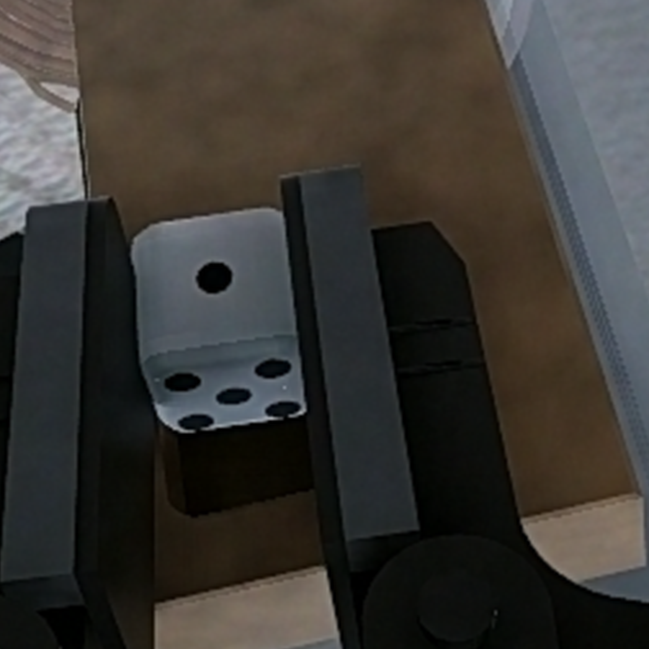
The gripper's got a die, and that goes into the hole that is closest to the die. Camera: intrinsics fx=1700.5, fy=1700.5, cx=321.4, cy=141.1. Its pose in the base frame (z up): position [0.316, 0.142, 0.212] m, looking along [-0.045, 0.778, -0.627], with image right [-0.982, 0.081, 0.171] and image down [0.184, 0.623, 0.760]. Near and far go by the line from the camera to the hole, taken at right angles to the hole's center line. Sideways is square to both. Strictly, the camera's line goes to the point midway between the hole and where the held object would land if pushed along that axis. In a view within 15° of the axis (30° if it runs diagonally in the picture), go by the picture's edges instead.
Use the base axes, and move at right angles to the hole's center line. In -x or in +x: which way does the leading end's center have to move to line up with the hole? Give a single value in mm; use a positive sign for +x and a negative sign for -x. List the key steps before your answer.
Move right ≈ -2.0 mm, along [-0.98, -0.09, -0.20]
Move away from the camera ≈ -3.0 mm, along [0.20, 0.02, -0.98]
x: -2.0 × -0.98 + -3.0 × 0.2 = 1.4 mm
Answer: 1.4
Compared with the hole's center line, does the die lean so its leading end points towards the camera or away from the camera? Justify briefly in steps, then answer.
If it were straight, the die would be seen about 33° from end-on
It's seen about 29° from end-on
Its rear end leans 33 - 29 = 4° towards the camera, so its leading end points away from the camera
Answer: away
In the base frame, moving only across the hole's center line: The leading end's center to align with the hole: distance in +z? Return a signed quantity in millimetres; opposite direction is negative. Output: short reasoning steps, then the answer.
Move right ≈ -2.0 mm, along [-0.98, -0.09, -0.20]
Move away from the camera ≈ -3.0 mm, along [0.20, 0.02, -0.98]
z: -2.0 × -0.2 + -3.0 × -0.98 = 3.3 mm
Answer: 3.3
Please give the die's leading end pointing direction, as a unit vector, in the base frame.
[-0.02, 1.00, -0.07]
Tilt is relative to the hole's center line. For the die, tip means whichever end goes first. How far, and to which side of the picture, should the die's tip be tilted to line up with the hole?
3° to the right
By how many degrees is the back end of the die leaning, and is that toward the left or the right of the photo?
3°, toward the right.
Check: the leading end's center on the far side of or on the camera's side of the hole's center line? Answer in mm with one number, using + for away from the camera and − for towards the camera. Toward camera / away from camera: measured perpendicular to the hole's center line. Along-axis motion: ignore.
3.0
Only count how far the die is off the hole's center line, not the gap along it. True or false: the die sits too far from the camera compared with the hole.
True
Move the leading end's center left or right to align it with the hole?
left
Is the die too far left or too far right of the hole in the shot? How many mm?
Right, 2.0 mm
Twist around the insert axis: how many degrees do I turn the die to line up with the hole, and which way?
3°, counterclockwise
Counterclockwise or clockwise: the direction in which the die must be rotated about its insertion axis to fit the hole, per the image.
counterclockwise
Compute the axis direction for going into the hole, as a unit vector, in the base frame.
[-0.09, 1.00, 0.00]
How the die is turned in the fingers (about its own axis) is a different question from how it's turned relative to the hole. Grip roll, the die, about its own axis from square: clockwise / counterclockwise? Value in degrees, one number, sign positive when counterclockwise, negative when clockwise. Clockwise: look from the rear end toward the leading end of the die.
1
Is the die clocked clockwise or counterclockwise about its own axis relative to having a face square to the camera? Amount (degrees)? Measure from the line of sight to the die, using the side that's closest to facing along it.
clockwise, 9°
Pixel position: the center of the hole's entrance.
[242, 428]
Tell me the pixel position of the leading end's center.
[237, 359]
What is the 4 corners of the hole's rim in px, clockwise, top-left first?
[152, 376], [310, 339], [338, 483], [170, 522]
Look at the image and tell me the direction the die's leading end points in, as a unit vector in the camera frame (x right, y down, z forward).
[0.09, 0.57, 0.82]
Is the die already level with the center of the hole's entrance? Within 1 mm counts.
no
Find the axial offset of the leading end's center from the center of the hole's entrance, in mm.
6.8 mm
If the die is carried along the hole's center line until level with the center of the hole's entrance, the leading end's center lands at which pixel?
[251, 395]
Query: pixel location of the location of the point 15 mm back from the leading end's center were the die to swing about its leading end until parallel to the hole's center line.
[201, 272]
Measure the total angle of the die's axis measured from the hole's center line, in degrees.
5°
